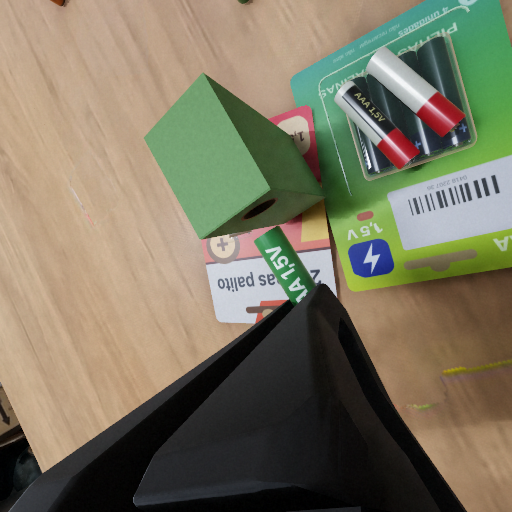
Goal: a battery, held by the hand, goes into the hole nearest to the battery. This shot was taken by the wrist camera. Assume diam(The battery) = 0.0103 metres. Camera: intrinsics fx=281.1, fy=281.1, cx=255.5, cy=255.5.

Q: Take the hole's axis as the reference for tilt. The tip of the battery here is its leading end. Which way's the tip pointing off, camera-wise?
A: Toward the camera.

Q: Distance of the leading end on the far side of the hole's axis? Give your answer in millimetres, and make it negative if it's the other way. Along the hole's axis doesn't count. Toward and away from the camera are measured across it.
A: 0.4

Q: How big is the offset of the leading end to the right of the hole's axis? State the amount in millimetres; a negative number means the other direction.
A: -2.1

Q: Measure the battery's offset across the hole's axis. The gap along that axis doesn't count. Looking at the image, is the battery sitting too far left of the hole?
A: Yes

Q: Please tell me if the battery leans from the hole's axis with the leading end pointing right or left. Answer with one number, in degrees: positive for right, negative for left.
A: -2

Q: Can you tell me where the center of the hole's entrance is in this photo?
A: (259, 209)

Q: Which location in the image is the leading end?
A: (265, 232)

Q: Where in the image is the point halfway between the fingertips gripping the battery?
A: (316, 304)

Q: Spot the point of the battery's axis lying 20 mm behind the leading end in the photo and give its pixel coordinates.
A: (297, 283)

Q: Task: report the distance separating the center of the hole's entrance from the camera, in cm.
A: 9.6 cm

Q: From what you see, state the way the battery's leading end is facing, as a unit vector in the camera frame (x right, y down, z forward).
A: [-0.53, -0.85, -0.01]

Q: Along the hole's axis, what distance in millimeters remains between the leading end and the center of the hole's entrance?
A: 7.8 mm

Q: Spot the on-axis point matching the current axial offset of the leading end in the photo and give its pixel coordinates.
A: (271, 229)

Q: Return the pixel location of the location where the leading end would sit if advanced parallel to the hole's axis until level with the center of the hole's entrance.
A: (254, 212)

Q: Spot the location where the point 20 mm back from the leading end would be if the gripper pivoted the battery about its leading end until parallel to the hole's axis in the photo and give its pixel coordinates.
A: (295, 284)
